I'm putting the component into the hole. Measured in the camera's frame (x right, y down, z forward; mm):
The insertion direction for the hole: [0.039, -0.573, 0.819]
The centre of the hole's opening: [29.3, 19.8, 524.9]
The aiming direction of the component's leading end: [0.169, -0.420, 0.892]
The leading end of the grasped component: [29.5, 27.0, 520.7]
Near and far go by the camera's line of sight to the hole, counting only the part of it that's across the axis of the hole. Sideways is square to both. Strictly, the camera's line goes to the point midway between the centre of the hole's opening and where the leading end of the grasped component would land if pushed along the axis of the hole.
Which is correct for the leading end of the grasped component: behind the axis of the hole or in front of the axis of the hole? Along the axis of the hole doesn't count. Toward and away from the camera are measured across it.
behind
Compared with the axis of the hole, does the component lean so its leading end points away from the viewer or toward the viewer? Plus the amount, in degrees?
away, 10°
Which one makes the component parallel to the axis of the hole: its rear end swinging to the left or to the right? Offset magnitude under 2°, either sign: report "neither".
right
